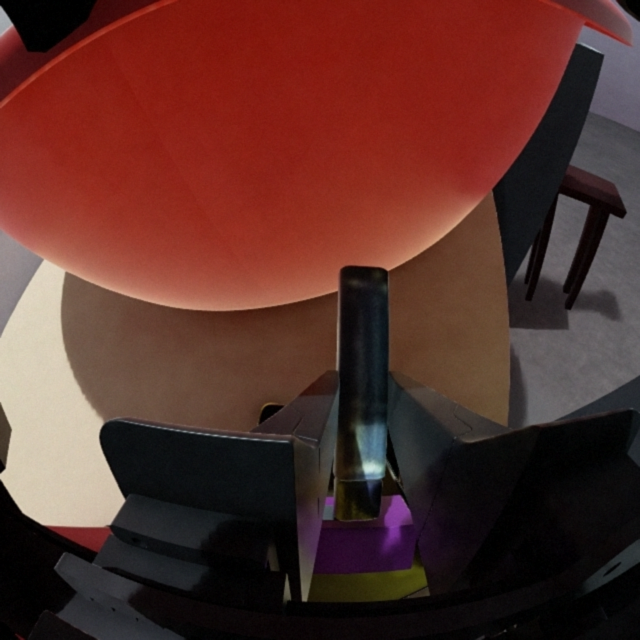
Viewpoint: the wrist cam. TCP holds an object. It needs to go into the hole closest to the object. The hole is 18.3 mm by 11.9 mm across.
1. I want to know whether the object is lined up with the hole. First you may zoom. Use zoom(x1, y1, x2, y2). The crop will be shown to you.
zoom(220, 330, 480, 590)
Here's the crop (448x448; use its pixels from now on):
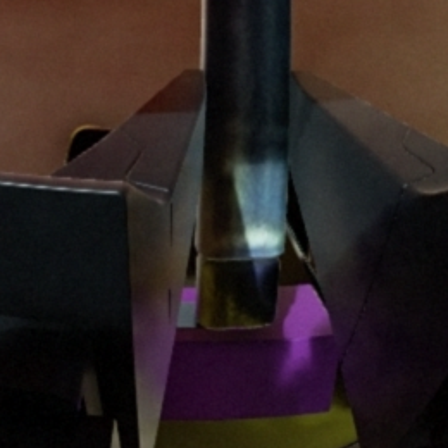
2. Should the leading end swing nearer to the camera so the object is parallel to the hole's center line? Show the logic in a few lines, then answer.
If it were straight, the object would be seen about 61° from end-on
It's seen about 64° from end-on
Its rear end leans 64 - 61 = 3° further from the camera, so its leading end points nearer to the camera
Answer: no
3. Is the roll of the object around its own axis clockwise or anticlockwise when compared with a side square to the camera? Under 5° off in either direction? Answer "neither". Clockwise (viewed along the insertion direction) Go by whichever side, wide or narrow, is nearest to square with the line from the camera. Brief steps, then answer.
Across its leading end, its midline runs from [195, 322] to [272, 318]
Square to the camera, that would run from [195, 319] to [273, 321]
So it's rolled about 11° anticlockwise
Answer: anticlockwise
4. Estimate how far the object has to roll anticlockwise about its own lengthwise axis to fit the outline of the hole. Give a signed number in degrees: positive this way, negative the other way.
-4
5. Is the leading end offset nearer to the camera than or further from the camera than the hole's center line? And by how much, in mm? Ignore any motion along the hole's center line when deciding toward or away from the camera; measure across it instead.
nearer, 9.9 mm
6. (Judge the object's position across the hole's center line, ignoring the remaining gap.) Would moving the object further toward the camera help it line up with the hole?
No
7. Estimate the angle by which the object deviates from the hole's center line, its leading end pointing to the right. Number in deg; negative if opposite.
0
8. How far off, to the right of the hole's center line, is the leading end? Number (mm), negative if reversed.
7.0
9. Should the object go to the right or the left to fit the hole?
It should go to the left.
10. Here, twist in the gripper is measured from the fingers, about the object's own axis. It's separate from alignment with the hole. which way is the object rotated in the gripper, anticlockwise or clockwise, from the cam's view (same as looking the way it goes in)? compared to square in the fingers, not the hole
anticlockwise
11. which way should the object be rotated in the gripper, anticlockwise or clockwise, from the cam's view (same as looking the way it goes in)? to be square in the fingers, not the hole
clockwise
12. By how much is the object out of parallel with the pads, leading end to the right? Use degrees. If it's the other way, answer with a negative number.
0
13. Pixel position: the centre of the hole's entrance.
[202, 314]
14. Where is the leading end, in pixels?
[234, 321]
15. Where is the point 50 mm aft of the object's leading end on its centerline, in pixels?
[245, 89]
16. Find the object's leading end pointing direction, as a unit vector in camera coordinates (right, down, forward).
[-0.03, 0.99, -0.16]
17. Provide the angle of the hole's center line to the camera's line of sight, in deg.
62°
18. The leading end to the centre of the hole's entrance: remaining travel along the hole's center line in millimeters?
4.1 mm
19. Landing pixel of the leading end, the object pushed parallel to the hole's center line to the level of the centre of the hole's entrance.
[233, 336]
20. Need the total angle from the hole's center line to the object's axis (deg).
3°
